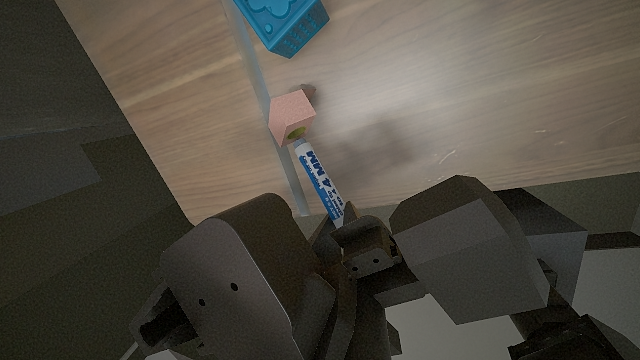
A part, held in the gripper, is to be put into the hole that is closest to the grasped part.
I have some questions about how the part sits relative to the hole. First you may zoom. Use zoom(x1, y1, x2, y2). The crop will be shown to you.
zoom(260, 110, 360, 210)
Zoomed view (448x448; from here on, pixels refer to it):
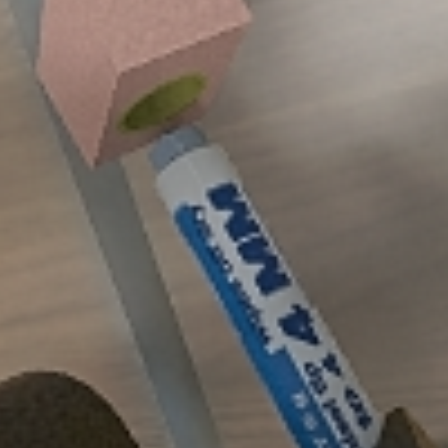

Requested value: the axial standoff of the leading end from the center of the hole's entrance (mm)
1.5 mm

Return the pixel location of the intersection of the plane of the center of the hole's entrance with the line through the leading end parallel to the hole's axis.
(164, 123)

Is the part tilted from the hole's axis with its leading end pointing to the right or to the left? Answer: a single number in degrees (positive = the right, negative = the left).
0.6

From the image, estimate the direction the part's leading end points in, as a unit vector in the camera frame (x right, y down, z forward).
[-0.49, -0.86, 0.15]

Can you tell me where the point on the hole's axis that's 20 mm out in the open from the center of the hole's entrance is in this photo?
(211, 187)

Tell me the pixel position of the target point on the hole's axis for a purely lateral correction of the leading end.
(166, 110)

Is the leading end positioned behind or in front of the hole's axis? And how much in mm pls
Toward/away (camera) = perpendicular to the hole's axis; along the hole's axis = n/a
Hard to tell from this view: probably between 7.0 mm behind and 19.0 mm behind. I'd look again from closer, or from another side.

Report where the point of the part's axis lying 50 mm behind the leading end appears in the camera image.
(279, 327)

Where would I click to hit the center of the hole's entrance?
(162, 104)

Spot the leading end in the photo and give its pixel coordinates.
(167, 129)

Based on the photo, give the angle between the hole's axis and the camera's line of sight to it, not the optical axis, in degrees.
71.5°

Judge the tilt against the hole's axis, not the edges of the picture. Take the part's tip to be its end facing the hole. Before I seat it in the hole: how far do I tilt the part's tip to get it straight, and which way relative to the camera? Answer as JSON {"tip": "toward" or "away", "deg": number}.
{"tip": "toward", "deg": 4.8}

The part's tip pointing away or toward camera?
away
